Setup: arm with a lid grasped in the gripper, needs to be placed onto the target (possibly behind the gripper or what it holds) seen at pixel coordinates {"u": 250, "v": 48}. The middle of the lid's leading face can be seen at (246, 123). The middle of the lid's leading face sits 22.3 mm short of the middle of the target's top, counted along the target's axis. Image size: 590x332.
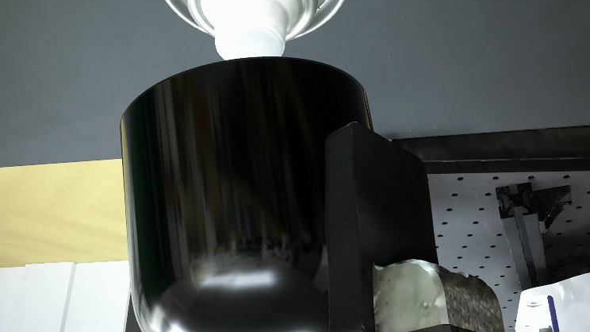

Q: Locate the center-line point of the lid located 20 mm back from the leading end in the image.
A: (258, 210)
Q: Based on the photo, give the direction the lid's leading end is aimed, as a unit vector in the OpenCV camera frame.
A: [-0.15, -0.91, 0.38]
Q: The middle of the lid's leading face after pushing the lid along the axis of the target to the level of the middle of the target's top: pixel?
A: (250, 44)
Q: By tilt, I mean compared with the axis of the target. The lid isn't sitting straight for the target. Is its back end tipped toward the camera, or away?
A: Away
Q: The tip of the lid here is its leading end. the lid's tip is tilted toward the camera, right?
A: yes
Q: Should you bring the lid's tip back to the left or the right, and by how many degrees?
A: The right, 9°
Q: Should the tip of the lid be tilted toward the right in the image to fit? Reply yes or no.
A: yes
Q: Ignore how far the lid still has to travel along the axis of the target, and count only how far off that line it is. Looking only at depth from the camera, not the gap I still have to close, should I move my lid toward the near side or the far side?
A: Toward the far side.
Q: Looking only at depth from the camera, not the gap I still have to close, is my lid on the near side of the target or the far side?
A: It's on the near side.
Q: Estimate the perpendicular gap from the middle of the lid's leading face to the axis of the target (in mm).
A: 1.6
